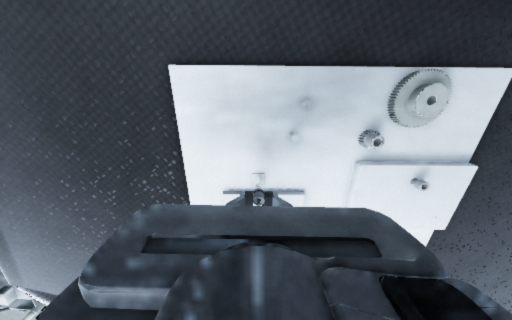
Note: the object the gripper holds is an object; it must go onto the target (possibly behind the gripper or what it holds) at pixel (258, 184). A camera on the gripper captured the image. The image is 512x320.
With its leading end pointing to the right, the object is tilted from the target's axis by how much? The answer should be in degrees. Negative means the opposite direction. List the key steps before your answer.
Leading end at (258, 193)
20 mm back along its center line: (258, 204)
If it were straight, that would be at (259, 203)
The difference has a component of 0.3 px to the left
At about 0.91 px/mm, that's 0.3 / 0.91 = 0.3 mm
Its rear end leans asin(0.3 / 20) = 1° that way, so its leading end points to the right
=> 1

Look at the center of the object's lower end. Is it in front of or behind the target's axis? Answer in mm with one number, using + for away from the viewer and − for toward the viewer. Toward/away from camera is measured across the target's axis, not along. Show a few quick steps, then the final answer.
Leading end at (258, 193), target at (258, 184)
Gap along the axis ≈ 19.3 mm
Pushed straight on, it lands at (258, 185)
Its miss has a component of 0.1 px away from the viewer
Scale that way ≈ 0.67 px/mm
Offset = 0.1 / 0.67 = 0.1 mm
=> 0.1

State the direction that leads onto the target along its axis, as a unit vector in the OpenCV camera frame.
[0.00, -0.37, 0.93]

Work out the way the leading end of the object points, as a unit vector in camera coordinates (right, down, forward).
[0.02, -0.43, 0.90]

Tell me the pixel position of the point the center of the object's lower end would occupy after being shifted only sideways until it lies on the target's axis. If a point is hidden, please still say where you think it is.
(258, 193)
